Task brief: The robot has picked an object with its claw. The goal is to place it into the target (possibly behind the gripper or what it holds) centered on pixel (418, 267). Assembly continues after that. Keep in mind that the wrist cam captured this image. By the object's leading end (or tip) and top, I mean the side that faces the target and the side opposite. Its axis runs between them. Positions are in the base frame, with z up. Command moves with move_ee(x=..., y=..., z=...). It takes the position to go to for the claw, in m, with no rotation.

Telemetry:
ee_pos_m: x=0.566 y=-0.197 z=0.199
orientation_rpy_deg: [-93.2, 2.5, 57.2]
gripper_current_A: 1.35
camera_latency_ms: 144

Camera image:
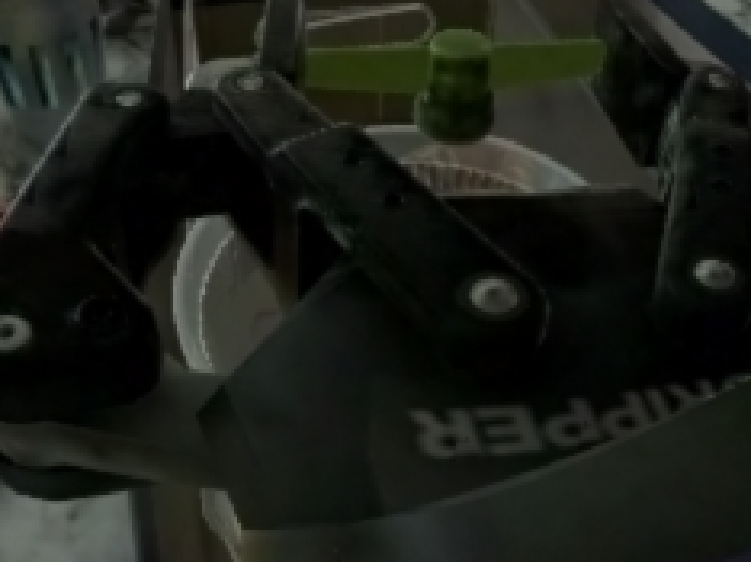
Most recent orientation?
[-93.2, 2.5, 57.2]

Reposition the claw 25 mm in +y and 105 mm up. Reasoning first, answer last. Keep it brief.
Now at x=0.566 y=-0.197 z=0.199
Move by x=0.000 y=0.025 z=0.105
x: 0.566 + 0.000 = 0.566
y: -0.197 + 0.025 = -0.172
z: 0.199 + 0.105 = 0.304
Answer: move_ee(x=0.566, y=-0.172, z=0.304)
